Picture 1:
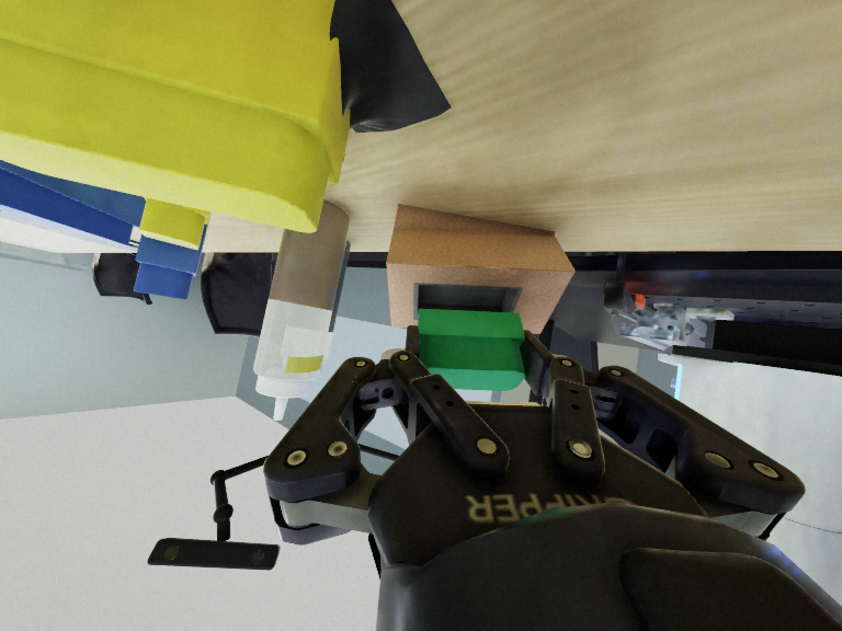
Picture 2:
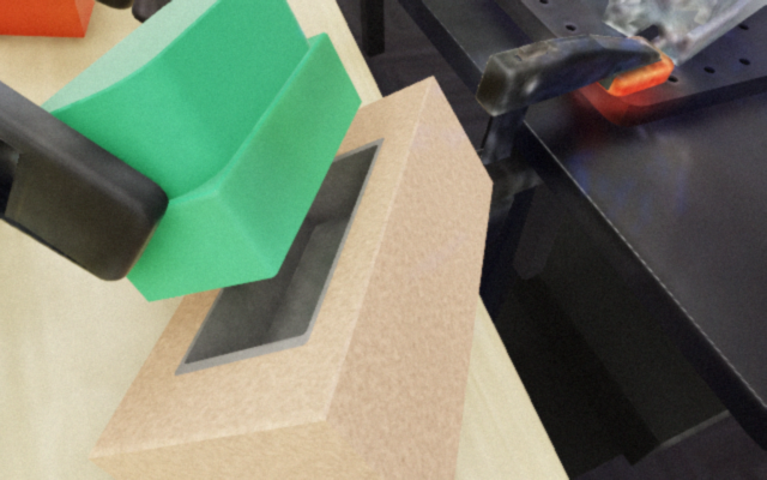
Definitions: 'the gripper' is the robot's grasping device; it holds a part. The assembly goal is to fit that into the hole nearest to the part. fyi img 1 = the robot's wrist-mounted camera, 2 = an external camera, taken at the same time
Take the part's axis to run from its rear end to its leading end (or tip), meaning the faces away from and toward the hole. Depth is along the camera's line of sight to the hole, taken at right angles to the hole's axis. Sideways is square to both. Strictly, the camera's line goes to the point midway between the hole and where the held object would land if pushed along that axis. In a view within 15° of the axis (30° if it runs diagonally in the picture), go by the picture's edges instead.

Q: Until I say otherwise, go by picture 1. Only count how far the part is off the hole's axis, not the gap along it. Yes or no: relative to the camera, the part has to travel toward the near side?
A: Yes
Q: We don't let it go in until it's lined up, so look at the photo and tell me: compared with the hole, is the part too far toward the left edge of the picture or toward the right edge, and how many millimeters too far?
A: Toward the left edge, 0.9 mm
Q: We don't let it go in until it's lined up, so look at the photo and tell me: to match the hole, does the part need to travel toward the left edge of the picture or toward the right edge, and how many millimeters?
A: Toward the right edge, 0.9 mm
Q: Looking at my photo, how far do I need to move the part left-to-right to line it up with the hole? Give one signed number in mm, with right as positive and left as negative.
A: +0.9 mm
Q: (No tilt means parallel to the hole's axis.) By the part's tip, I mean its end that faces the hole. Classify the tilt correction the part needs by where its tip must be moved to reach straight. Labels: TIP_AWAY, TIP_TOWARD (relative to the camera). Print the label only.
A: TIP_AWAY
